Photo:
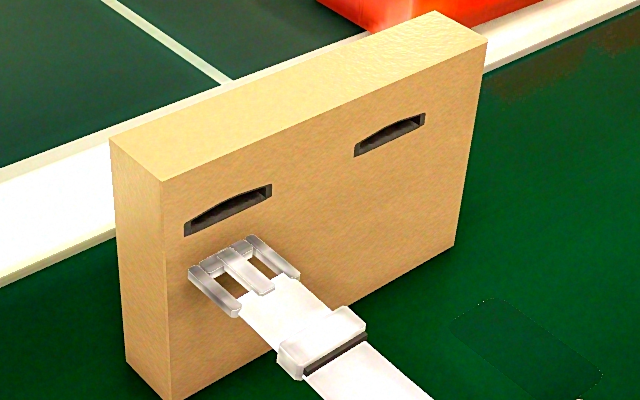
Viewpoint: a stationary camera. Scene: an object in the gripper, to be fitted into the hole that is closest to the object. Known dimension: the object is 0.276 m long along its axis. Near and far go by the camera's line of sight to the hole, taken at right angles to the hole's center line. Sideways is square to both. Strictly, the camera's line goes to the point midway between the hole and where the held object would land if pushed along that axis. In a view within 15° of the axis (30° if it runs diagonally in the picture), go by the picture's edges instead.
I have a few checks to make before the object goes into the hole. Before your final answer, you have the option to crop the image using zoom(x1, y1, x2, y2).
zoom(110, 110, 400, 400)
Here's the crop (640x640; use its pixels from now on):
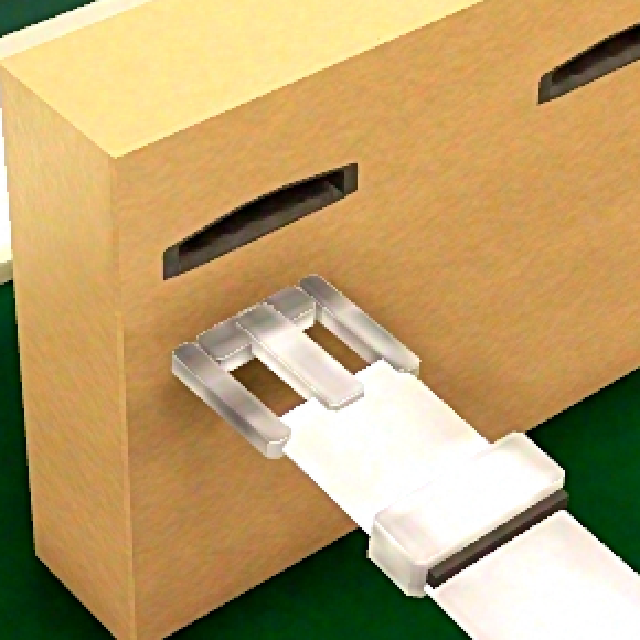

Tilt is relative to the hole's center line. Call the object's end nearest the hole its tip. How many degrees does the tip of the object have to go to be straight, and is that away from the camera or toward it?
3°, away from the camera

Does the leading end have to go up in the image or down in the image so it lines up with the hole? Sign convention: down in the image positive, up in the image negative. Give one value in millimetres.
-9.4

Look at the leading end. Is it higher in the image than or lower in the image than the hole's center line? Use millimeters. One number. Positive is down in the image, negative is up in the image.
9.4
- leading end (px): [241, 312]
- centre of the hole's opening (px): [262, 215]
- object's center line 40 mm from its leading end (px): [486, 541]
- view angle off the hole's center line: 51°
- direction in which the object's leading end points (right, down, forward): [-0.65, -0.54, 0.54]
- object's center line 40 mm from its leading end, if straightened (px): [488, 523]
